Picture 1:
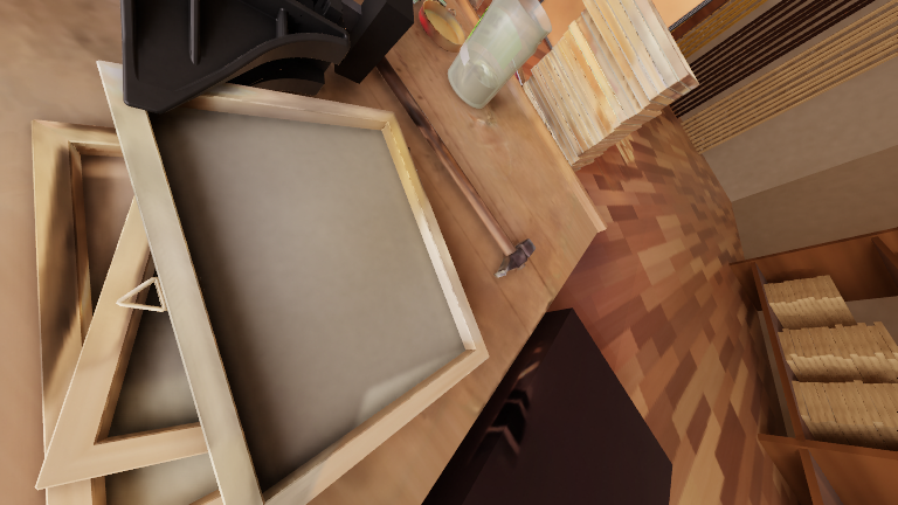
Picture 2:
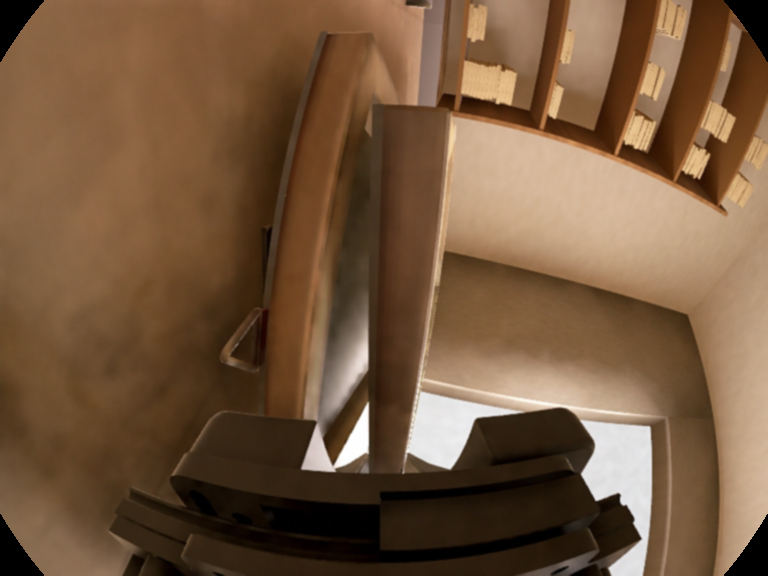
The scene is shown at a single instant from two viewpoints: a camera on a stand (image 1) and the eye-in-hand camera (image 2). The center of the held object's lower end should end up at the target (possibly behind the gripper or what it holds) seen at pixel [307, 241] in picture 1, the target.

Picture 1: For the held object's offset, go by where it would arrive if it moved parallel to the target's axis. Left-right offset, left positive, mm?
-16.2 mm

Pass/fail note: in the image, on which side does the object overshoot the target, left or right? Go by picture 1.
Right

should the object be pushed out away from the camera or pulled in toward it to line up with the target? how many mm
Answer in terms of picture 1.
pushed out away from the camera, 7.8 mm

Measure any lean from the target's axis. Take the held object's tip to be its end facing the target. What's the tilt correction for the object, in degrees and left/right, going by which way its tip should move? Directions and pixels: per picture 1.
3.9° right

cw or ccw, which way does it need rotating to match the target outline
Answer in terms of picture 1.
cw
